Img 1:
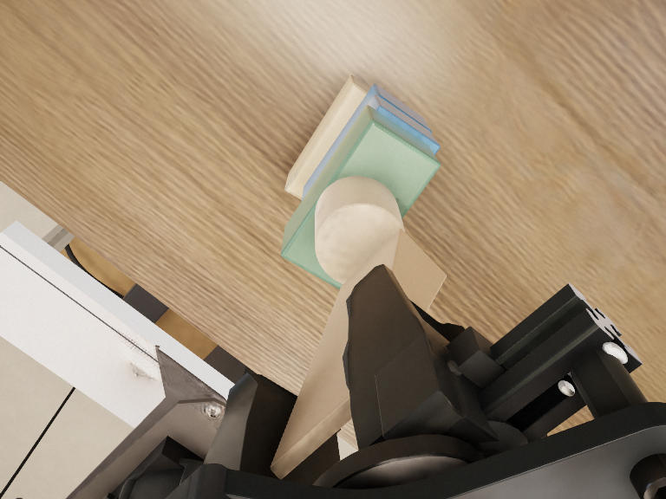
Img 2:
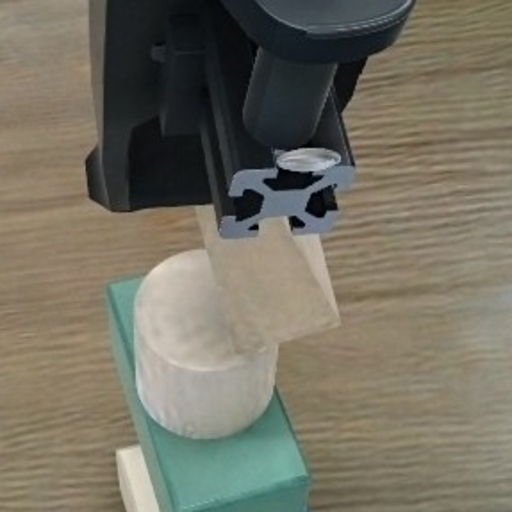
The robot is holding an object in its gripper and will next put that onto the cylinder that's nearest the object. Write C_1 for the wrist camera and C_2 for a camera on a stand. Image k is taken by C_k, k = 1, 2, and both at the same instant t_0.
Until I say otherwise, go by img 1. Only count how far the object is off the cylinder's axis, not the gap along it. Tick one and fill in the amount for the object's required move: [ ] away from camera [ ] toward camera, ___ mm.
Toward camera, 9.8 mm
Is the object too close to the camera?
No.
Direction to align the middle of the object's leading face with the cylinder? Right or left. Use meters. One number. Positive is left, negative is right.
0.0076
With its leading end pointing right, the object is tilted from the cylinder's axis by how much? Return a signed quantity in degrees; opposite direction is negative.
12
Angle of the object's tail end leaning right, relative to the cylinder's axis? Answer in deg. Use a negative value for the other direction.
-12
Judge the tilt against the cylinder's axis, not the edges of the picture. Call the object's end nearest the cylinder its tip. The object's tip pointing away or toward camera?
away
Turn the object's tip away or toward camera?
toward
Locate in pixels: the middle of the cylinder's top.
[361, 247]
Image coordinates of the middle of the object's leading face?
[391, 278]
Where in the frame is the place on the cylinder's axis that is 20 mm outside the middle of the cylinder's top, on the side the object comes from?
[365, 273]
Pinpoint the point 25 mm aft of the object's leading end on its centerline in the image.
[378, 304]
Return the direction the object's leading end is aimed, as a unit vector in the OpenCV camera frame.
[0.23, -0.24, 0.94]
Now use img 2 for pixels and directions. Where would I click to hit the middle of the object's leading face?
[271, 281]
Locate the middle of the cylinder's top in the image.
[207, 305]
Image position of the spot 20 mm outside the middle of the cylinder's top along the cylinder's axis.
[209, 247]
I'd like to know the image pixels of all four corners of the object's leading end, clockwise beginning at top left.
[212, 235], [304, 210], [335, 332], [236, 356]
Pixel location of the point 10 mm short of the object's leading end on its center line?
[260, 257]
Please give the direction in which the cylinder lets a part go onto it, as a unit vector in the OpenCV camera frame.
[0.09, 0.55, 0.83]
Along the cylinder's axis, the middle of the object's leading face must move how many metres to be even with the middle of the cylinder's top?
0.0059 m
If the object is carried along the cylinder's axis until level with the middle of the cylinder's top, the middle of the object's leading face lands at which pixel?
[269, 298]
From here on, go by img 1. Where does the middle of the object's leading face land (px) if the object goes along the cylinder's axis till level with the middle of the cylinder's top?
[389, 270]
